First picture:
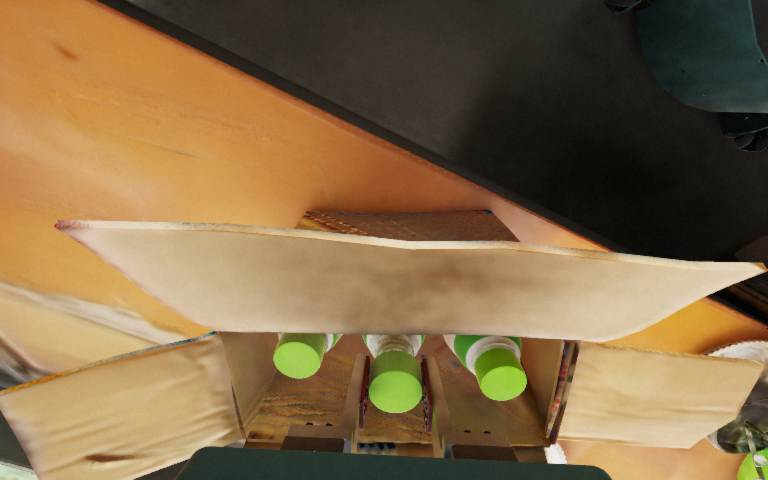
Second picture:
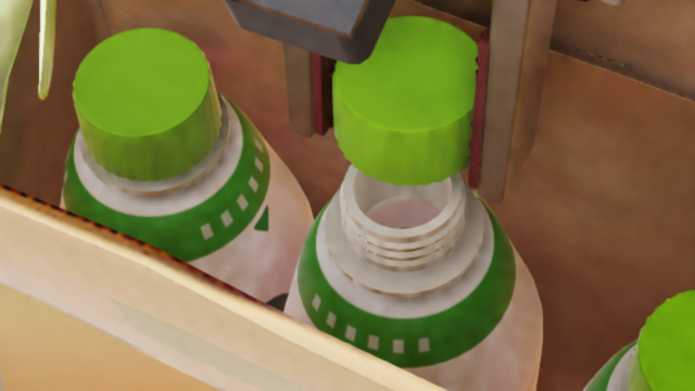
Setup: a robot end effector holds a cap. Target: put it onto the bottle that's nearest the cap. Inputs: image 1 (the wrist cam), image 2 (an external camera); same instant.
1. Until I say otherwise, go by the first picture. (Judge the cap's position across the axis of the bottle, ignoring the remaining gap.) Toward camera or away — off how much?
5.7 mm toward the camera.
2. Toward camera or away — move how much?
5.7 mm away from the camera.
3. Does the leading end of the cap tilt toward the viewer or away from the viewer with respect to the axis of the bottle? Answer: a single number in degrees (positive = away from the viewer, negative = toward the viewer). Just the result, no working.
3
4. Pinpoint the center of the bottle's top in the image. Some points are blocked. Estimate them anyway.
(394, 361)
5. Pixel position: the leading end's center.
(395, 372)
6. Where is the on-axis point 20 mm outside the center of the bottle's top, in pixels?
(395, 385)
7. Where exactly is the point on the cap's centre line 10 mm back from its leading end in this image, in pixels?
(395, 384)
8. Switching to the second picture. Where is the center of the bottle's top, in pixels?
(402, 187)
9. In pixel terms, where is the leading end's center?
(411, 123)
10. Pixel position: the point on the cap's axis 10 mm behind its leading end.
(410, 92)
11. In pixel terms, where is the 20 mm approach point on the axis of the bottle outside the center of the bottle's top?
(399, 131)
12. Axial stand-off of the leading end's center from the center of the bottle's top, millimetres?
15.2 mm
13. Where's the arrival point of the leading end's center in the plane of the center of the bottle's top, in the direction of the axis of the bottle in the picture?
(412, 165)
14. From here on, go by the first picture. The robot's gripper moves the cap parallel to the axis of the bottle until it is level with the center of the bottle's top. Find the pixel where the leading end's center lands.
(394, 354)
